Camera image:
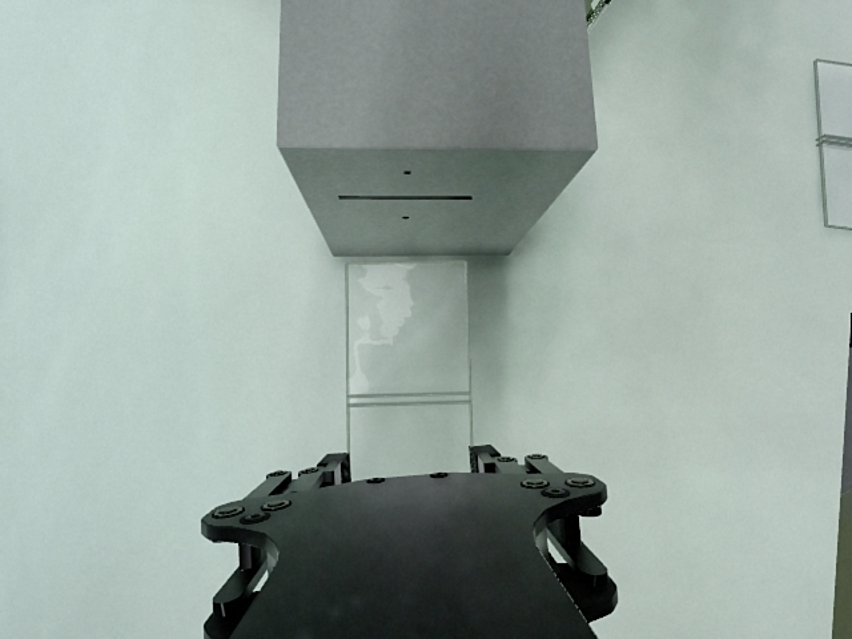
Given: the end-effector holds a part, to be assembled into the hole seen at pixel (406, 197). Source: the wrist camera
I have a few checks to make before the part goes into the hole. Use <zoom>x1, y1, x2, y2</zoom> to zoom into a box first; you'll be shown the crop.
<zoom>200, 130, 640, 570</zoom>
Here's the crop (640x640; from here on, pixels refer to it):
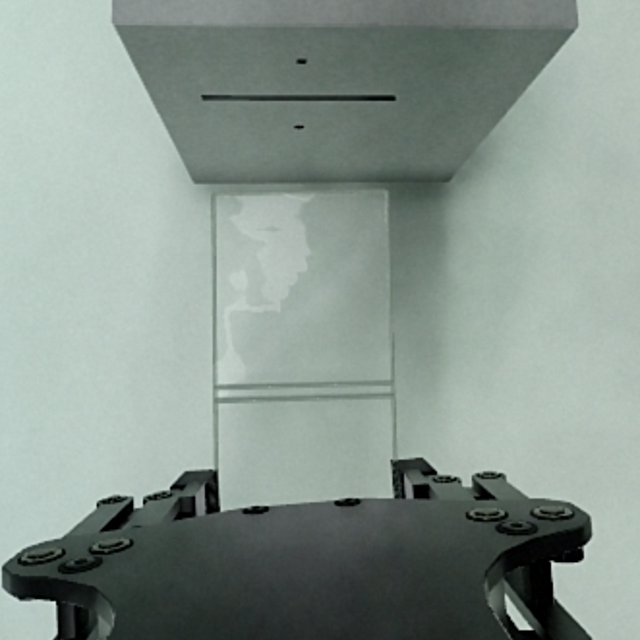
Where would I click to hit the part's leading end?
(300, 190)
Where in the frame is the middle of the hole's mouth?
(300, 98)
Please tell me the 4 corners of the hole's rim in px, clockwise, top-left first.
(200, 95), (397, 95), (395, 100), (202, 100)
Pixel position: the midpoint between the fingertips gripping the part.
(306, 494)
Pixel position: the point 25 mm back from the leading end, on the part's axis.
(302, 281)
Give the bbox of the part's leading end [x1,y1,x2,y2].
[211, 189, 389, 192]
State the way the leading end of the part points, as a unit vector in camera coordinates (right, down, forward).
[-0.02, -1.00, 0.07]
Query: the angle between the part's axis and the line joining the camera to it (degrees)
78 degrees
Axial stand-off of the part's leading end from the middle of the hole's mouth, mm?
20 mm
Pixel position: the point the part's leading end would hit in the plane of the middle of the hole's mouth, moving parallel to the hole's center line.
(299, 119)
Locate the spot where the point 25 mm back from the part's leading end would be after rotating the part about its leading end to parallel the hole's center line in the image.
(302, 281)
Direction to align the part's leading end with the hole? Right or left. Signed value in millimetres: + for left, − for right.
0
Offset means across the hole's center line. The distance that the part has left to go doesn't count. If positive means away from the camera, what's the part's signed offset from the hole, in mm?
+14 mm
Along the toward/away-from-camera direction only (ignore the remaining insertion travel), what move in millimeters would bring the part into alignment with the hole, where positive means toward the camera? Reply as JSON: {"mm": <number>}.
{"mm": 14}
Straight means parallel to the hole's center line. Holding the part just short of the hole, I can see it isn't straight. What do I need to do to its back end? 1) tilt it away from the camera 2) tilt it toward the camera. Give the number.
2
